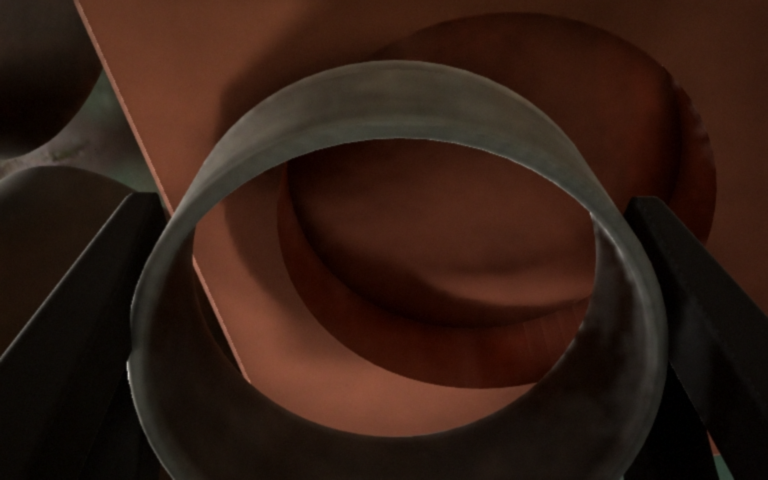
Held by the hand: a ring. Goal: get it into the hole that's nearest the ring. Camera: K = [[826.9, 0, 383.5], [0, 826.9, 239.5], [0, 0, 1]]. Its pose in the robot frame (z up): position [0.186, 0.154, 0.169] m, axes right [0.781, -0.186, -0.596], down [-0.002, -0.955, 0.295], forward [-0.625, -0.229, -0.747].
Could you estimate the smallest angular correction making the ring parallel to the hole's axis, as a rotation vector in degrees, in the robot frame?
[6, -1, -5]
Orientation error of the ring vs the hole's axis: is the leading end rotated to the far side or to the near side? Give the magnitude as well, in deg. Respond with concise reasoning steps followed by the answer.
If it were straight, the ring would be seen about 35° from end-on
It's seen about 27° from end-on
Its rear end leans 35 - 27 = 8° to the near side, so its leading end points to the far side
Answer: 8° to the far side
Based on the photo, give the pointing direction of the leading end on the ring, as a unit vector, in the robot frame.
[-0.57, 0.19, -0.80]
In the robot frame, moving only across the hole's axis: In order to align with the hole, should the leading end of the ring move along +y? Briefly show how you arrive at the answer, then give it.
Move right ≈ 14.5 mm, along [0.82, -0.05, -0.57]
Move to the far side ≈ 0.5 mm, along [-0.22, -0.94, -0.24]
y: 14.5 × -0.05 + 0.5 × -0.94 = -1.2 mm
Answer: No
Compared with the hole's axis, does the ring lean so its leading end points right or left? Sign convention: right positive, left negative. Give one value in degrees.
-1
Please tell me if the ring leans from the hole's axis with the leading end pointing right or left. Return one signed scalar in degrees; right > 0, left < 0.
-1
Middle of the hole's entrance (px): (494, 227)
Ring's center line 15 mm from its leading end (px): (396, 329)
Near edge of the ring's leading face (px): (361, 60)
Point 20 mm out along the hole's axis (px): (513, 313)
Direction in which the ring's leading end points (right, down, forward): [0.00, -0.42, 0.91]
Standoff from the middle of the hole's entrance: 8.8 mm
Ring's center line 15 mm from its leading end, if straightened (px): (396, 344)
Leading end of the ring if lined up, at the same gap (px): (502, 261)
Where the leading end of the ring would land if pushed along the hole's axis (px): (393, 236)
